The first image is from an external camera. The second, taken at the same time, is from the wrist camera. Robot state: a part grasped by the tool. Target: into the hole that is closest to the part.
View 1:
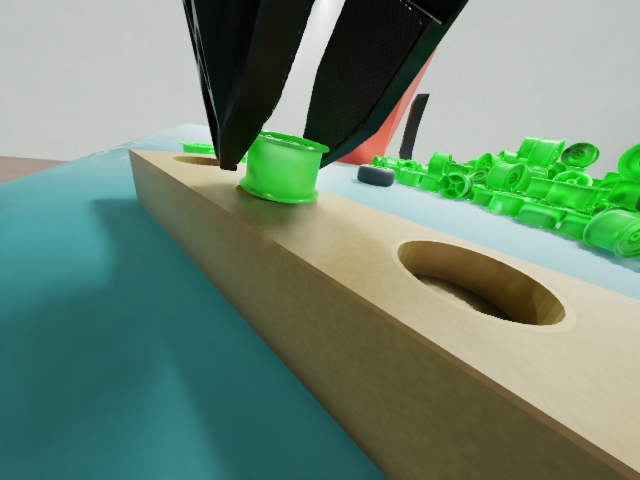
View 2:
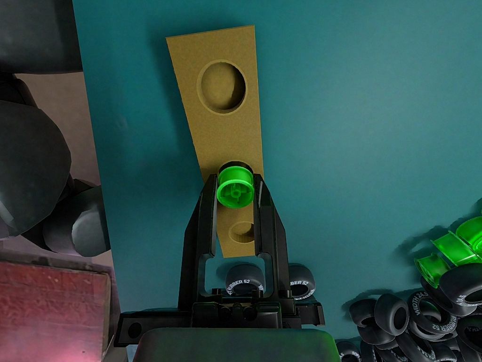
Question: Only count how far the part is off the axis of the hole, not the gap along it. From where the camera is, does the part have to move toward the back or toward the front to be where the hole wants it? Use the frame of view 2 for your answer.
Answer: front
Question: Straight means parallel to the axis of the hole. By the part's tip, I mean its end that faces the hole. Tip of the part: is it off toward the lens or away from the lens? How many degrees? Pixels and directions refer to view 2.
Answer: Toward the lens, 5°
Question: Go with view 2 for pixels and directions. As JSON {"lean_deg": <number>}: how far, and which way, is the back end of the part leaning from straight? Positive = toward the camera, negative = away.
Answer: {"lean_deg": -5}
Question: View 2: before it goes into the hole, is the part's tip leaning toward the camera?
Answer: yes
